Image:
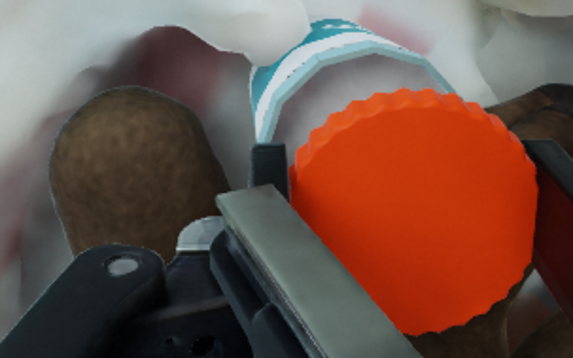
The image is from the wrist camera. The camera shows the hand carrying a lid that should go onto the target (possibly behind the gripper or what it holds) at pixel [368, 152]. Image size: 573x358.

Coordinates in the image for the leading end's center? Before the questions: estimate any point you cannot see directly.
(406, 205)

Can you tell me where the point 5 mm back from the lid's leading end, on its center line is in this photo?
(410, 218)

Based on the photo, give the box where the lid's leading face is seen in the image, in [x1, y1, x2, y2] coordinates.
[279, 86, 532, 315]

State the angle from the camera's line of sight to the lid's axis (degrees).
30

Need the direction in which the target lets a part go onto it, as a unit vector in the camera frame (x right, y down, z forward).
[-0.13, -0.23, 0.96]

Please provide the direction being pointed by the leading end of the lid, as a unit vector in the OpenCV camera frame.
[-0.01, -0.28, 0.96]

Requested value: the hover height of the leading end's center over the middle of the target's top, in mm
9

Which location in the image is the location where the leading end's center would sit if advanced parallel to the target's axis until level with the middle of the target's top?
(392, 187)

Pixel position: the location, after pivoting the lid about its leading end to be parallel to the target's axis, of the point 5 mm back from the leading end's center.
(413, 216)

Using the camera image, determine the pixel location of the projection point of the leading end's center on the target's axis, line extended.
(380, 168)

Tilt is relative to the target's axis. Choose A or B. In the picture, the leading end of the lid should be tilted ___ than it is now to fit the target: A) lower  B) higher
A

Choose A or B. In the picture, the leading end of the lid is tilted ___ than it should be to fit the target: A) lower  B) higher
B

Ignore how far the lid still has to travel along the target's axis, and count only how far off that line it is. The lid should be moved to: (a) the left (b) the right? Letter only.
a

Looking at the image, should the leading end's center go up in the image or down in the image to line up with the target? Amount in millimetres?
8 mm up

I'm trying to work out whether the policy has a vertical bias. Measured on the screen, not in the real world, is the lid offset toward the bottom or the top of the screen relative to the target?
Bottom

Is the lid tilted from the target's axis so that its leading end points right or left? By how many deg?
7 degrees right

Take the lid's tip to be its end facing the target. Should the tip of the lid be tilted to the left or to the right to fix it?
The tip should be tilted to the left.

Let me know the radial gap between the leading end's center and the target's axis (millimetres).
10
